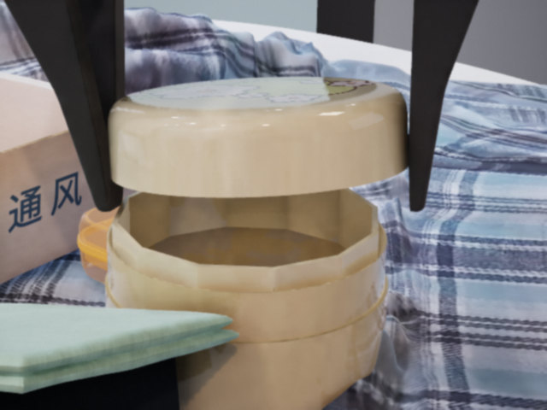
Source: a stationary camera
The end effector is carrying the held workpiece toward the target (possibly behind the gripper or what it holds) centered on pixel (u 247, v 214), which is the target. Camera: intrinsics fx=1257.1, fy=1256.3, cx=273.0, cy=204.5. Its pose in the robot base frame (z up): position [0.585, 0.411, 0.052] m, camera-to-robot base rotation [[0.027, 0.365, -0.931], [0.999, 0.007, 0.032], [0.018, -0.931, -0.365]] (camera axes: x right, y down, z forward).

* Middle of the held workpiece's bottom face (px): (259, 167)
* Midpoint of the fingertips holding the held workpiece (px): (261, 208)
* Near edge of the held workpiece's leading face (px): (258, 196)
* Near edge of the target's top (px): (246, 269)
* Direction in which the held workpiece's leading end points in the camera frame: [0.04, 0.98, 0.21]
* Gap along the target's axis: 12.7 mm
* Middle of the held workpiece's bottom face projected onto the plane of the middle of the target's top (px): (259, 214)

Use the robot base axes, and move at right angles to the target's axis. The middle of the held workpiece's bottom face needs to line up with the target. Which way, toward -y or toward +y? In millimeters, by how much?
-y, 3.0 mm

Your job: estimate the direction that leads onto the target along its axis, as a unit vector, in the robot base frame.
[0.00, 0.00, -1.00]

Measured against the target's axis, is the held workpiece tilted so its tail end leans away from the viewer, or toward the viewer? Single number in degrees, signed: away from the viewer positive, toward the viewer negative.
10

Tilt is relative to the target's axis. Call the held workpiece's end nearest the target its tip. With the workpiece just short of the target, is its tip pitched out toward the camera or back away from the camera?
Out toward the camera

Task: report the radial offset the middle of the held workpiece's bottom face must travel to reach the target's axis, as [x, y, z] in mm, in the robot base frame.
[0.5, -3.0, 0.0]

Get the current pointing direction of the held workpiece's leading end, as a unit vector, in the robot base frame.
[0.17, 0.06, -0.98]

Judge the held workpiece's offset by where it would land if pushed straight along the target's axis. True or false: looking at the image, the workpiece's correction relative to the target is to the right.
False

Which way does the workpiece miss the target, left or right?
right

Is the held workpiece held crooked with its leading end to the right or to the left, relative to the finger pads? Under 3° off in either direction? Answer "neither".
neither
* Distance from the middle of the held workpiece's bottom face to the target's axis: 3.0 mm
